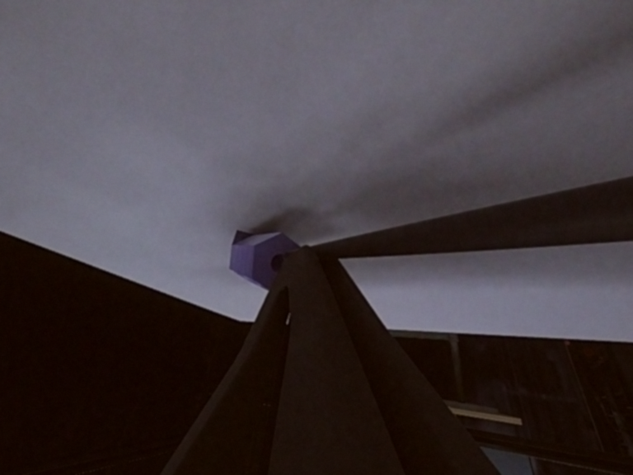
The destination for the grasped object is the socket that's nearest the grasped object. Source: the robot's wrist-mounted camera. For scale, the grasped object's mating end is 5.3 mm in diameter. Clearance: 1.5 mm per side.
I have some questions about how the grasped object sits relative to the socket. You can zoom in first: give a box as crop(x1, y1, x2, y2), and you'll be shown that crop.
crop(230, 200, 330, 300)
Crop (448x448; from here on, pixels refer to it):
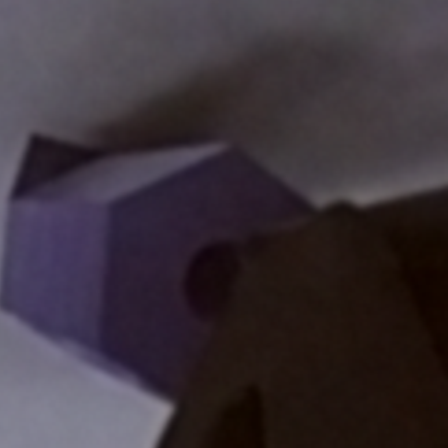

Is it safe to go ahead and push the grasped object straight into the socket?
No. Tilt the grasped object's tail end 6° down in the image, pivoting on its leading end. Move the grasped object 3.3 mm down in the image and 2.4 mm towards the camera. Then push it straight in.
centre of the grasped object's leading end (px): [254, 252]
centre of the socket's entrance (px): [224, 283]
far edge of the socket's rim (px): [264, 288]
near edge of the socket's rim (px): [183, 277]
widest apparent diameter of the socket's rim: 88 px
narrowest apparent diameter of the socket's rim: 81 px
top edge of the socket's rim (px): [231, 239]
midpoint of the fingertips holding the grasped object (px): [346, 248]
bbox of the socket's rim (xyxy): [182, 239, 264, 326]
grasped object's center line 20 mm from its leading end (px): [352, 238]
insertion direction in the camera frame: [-0.50, 0.03, 0.87]
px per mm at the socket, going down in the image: 10.6

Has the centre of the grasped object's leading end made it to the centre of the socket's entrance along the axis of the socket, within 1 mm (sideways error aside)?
yes
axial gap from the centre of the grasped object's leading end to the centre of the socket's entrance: 0.4 mm
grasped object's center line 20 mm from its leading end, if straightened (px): [352, 262]
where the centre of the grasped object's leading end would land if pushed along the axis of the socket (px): [252, 252]
